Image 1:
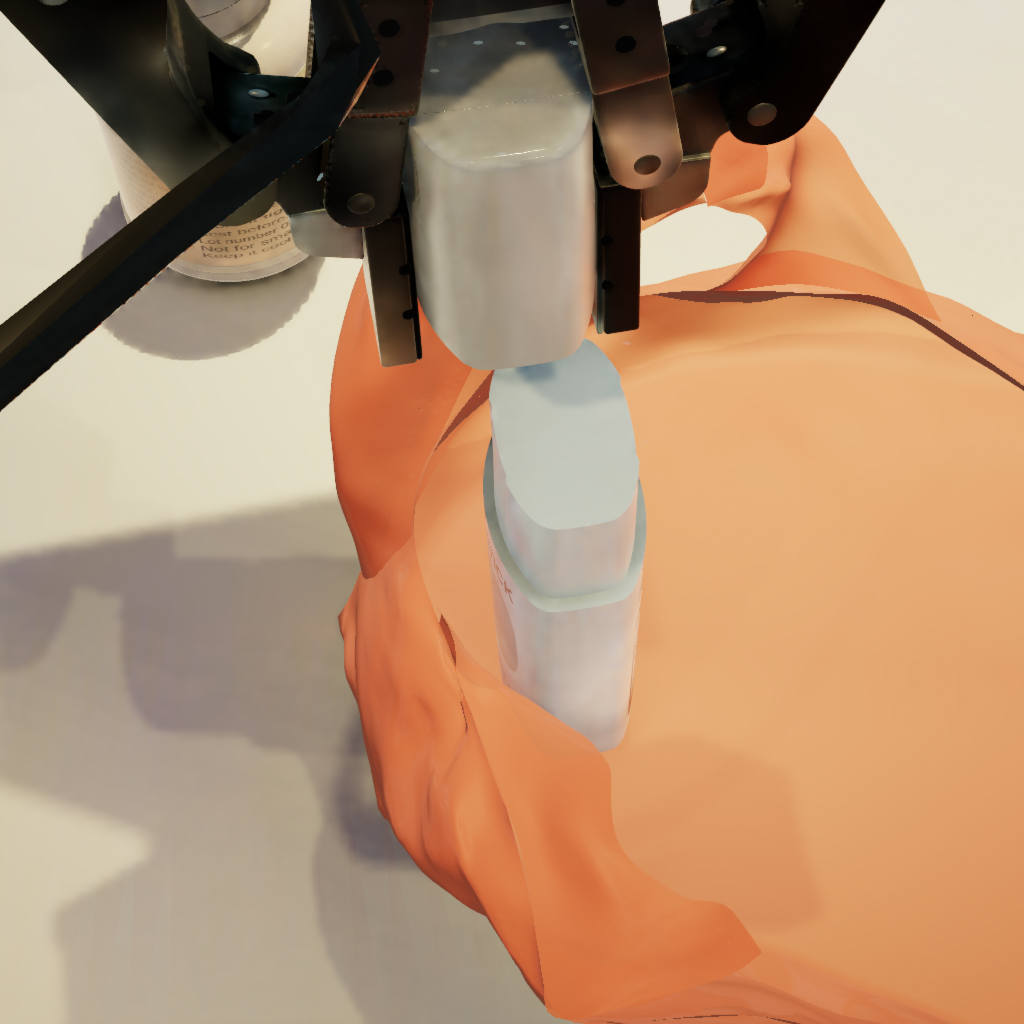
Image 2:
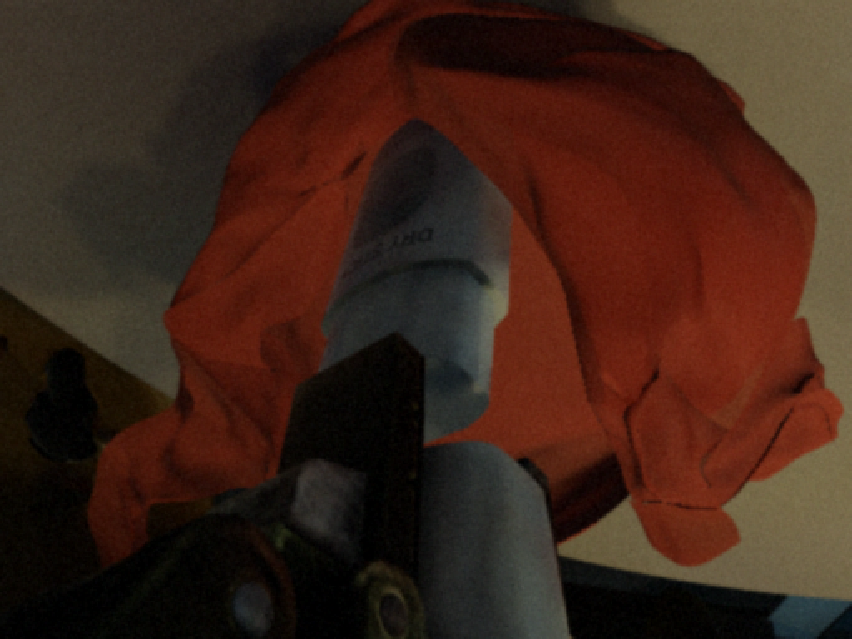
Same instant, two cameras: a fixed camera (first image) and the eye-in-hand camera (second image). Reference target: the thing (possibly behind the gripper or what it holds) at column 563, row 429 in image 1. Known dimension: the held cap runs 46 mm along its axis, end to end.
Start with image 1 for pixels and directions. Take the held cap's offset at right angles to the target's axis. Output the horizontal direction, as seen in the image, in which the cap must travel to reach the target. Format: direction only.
right
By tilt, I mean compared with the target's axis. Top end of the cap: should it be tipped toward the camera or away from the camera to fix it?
toward
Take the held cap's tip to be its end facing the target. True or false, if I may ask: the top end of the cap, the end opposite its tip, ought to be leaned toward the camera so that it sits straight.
True
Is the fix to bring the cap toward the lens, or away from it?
Toward the lens, 12.4 mm.
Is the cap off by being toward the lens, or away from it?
Away from the lens, 12.4 mm.
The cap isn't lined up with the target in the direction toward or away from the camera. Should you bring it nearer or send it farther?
Nearer
